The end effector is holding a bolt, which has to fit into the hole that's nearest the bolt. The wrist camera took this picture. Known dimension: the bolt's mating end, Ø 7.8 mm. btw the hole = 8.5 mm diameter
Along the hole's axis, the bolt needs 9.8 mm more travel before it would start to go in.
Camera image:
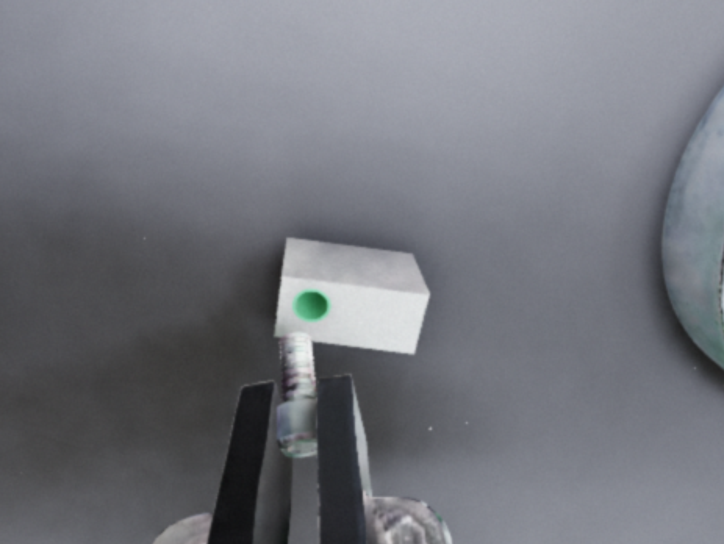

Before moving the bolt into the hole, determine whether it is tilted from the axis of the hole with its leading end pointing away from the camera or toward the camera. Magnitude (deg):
24.4° toward
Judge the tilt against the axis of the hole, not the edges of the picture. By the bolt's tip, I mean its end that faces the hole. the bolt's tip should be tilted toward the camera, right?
no
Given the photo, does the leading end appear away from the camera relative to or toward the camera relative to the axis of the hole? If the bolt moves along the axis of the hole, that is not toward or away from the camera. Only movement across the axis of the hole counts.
Away
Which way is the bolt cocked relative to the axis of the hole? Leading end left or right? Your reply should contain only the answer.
Left
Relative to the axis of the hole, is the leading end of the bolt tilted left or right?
Left
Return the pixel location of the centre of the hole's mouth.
(311, 305)
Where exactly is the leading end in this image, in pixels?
(295, 340)
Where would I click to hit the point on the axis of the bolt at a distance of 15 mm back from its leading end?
(300, 402)
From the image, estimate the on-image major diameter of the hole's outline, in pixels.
33
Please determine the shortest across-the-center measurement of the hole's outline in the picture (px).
28
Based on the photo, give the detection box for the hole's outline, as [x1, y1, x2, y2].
[295, 291, 327, 319]
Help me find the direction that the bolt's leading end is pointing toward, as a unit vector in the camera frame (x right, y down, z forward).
[-0.08, -0.69, 0.72]
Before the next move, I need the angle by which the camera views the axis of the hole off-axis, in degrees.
33.5
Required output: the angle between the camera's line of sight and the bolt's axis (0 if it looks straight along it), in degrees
62.1
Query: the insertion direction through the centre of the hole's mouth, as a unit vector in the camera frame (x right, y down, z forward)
[0.03, -0.33, 0.94]
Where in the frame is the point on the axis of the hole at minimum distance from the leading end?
(311, 328)
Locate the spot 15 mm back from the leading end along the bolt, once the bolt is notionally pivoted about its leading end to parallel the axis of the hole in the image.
(292, 385)
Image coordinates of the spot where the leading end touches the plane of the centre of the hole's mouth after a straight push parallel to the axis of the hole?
(296, 316)
